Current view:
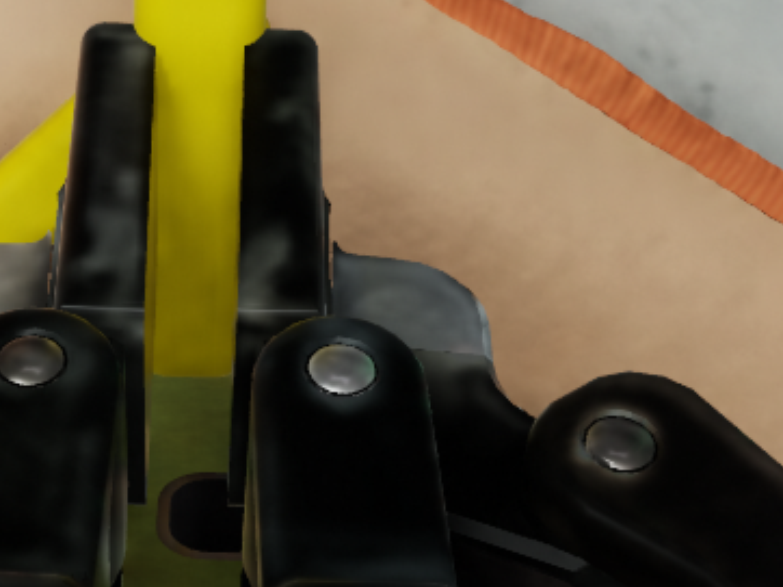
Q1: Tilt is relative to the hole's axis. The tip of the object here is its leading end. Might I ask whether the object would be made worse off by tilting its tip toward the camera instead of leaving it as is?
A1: Yes

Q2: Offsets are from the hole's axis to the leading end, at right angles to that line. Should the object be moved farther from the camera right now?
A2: No

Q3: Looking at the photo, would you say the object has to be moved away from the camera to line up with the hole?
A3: No

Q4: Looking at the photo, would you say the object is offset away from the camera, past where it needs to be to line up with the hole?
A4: Yes

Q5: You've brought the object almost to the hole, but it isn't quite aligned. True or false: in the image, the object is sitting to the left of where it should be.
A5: True

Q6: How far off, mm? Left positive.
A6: 4.3 mm

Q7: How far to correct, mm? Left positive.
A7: -4.3 mm
